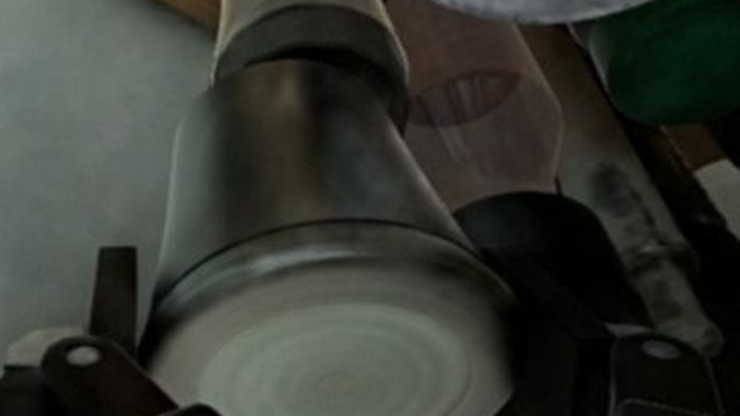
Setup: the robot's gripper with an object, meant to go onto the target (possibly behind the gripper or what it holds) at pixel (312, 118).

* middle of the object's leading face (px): (281, 146)
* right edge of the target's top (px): (411, 109)
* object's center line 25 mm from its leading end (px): (298, 229)
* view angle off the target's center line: 40°
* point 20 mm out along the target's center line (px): (320, 179)
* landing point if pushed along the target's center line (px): (279, 122)
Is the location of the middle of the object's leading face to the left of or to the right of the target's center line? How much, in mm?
7.6 mm left
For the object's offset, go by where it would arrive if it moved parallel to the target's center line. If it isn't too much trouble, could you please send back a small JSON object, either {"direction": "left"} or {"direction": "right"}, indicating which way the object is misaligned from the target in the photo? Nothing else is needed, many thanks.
{"direction": "left"}
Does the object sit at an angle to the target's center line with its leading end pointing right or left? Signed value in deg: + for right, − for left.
-5
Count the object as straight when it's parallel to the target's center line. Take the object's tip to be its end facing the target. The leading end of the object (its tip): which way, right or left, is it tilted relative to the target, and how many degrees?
Left, 5°
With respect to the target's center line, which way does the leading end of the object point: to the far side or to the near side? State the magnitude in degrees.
0°
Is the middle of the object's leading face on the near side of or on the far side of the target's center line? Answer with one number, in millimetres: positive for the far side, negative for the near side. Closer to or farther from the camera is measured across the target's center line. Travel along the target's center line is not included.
0.2
